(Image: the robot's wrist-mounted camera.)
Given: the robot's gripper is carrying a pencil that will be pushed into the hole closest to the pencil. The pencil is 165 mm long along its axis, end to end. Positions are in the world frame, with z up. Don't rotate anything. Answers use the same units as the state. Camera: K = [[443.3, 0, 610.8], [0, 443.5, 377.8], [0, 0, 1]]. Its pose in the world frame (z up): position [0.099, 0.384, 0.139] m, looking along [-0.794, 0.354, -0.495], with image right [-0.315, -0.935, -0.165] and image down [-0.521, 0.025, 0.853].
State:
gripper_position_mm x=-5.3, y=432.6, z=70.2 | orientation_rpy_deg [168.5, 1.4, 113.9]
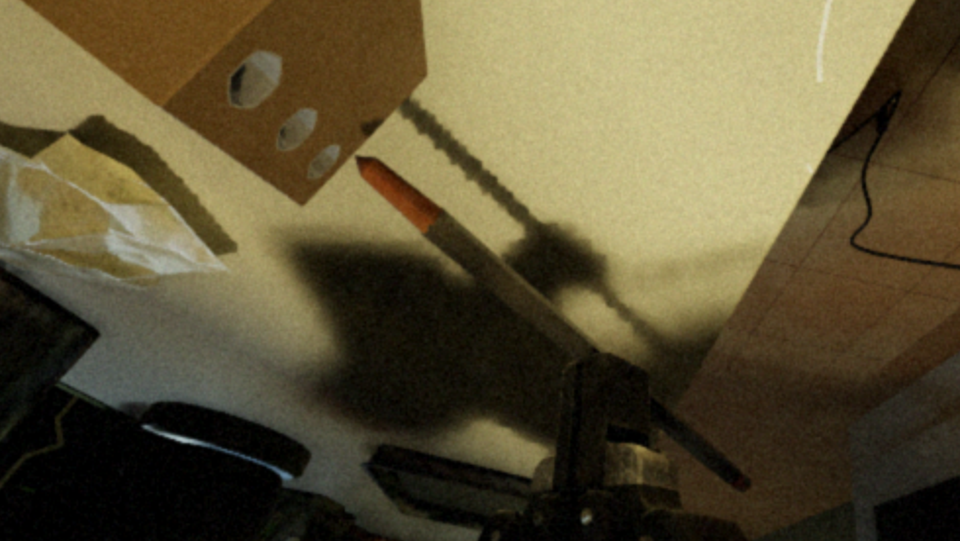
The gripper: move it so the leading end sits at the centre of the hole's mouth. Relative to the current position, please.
x=8.1, y=4.2, z=3.1
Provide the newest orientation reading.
[168.5, 1.4, 113.9]
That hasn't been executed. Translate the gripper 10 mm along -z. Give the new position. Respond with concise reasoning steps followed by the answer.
Now at x=-5.3, y=432.6, z=70.2
Move by x=0.0, y=0.0, z=-10.0
x: -5.3 + 0.0 = -5.3
y: 432.6 + 0.0 = 432.6
z: 70.2 - 10.0 = 60.2
=> x=-5.3, y=432.6, z=60.2
